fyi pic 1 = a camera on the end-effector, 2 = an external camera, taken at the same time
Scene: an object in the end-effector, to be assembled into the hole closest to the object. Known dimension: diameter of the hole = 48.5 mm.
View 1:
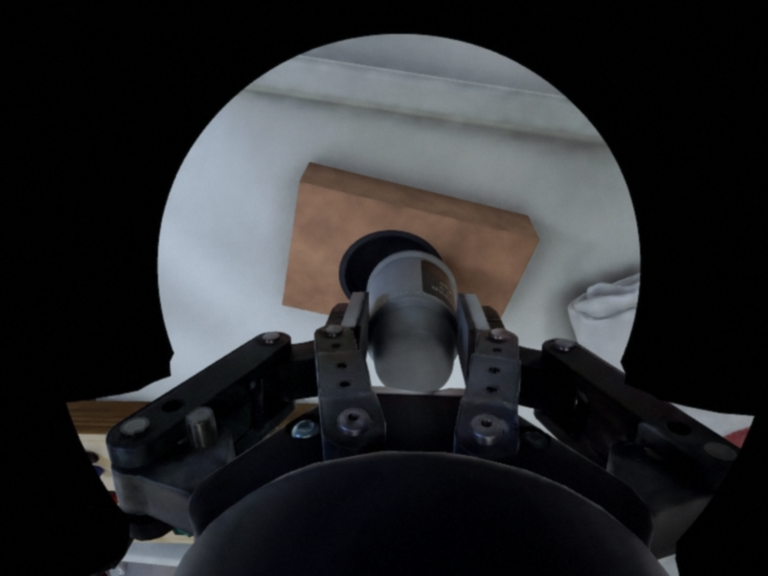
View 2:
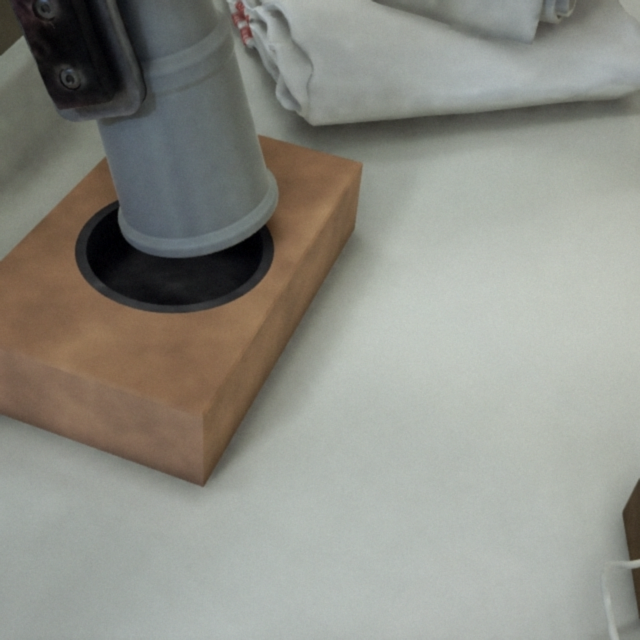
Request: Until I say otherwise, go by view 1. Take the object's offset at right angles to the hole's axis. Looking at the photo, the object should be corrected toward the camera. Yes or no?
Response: Yes
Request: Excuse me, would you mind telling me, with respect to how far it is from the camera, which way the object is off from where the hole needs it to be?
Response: Too far from the camera
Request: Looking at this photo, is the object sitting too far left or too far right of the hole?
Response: It's sitting too far right.
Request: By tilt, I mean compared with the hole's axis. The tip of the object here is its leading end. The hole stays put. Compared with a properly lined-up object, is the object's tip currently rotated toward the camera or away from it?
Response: The tip is rotated 13° away from the camera.
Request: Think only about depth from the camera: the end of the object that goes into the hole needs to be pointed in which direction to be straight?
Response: Toward the camera
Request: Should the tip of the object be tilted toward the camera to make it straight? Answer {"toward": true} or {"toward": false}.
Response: {"toward": true}
